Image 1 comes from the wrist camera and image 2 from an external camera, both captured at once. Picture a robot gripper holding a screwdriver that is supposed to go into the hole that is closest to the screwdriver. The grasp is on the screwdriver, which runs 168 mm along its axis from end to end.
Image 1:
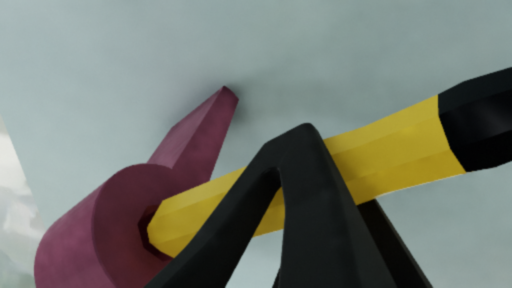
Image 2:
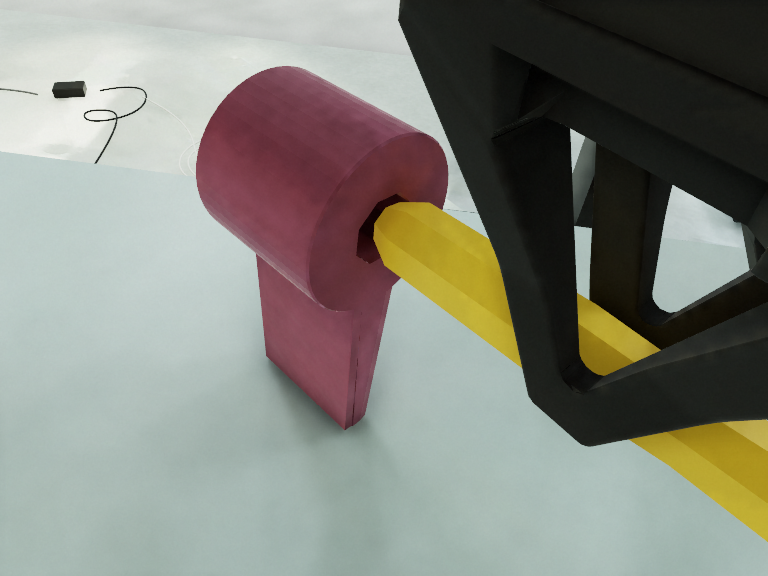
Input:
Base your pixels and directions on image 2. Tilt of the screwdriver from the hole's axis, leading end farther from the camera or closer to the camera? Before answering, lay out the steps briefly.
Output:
If it were straight, the screwdriver would be seen about 59° from end-on
It's seen about 53° from end-on
Its back end leans 59 - 53 = 6° closer to the camera, so its leading end points farther from the camera
Answer: Farther
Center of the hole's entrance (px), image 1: [164, 231]
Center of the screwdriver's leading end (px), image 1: [162, 232]
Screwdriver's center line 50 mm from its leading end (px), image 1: [277, 193]
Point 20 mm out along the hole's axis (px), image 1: [201, 210]
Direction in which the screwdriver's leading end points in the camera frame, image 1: [-0.73, 0.33, 0.61]
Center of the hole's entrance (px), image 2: [384, 228]
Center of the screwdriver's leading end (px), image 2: [390, 224]
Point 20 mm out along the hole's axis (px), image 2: [445, 269]
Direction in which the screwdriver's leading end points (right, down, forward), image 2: [-0.65, -0.51, 0.56]
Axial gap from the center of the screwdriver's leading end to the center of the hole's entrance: 1.0 mm
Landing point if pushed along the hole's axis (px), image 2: [388, 222]
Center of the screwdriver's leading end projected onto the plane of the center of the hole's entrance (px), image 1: [160, 233]
